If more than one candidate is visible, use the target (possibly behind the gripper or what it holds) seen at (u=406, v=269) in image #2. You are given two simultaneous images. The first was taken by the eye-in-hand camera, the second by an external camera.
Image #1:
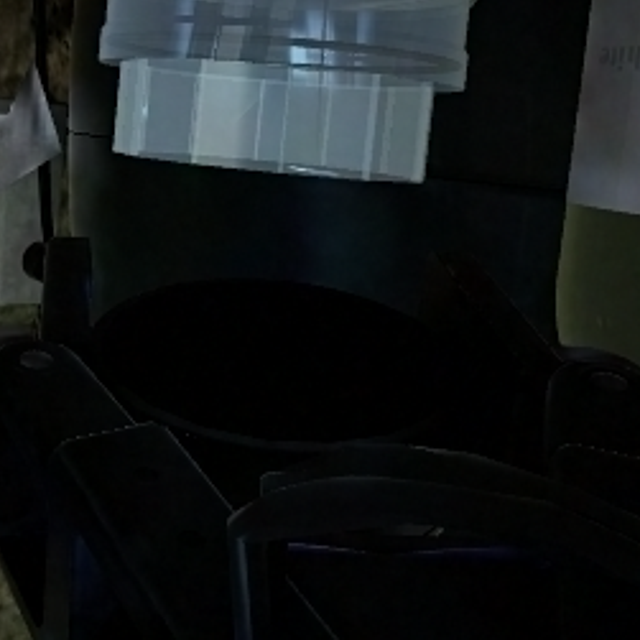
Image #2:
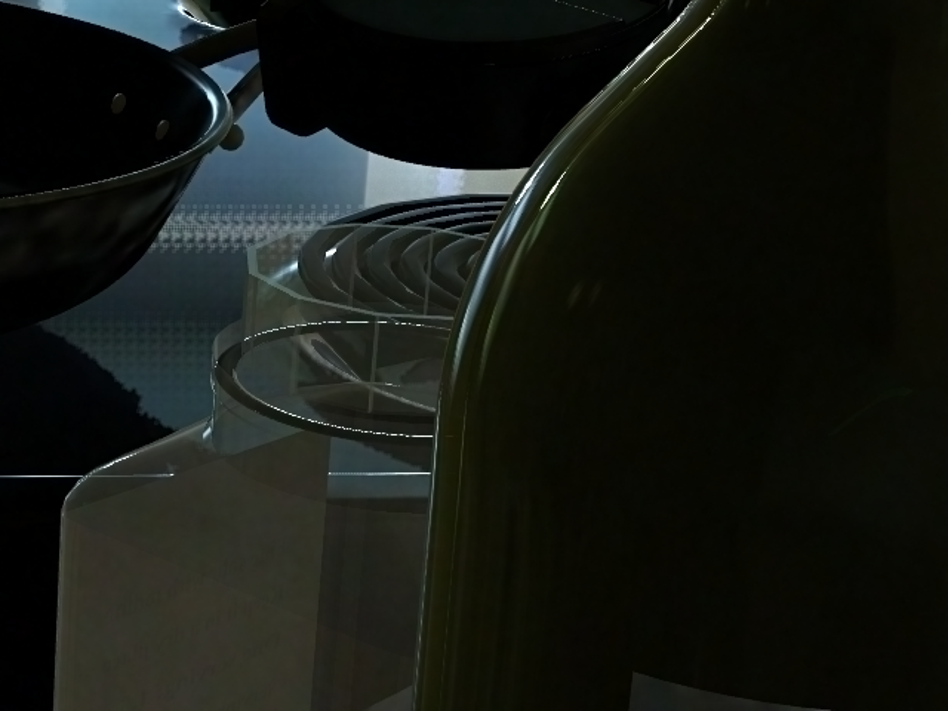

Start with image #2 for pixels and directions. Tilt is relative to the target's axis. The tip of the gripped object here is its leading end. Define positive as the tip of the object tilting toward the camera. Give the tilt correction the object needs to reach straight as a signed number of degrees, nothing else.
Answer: 13

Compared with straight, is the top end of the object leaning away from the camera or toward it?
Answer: Toward

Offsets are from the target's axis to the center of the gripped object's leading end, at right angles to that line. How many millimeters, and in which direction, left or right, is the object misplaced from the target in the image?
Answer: 10.4 mm, right

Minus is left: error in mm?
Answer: 10.4 mm

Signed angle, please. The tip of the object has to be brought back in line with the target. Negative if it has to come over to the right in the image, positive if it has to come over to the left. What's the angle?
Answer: 6°

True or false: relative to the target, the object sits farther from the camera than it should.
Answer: True

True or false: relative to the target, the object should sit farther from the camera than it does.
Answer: False

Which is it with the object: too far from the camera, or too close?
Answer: Too far from the camera, 9.5 mm.
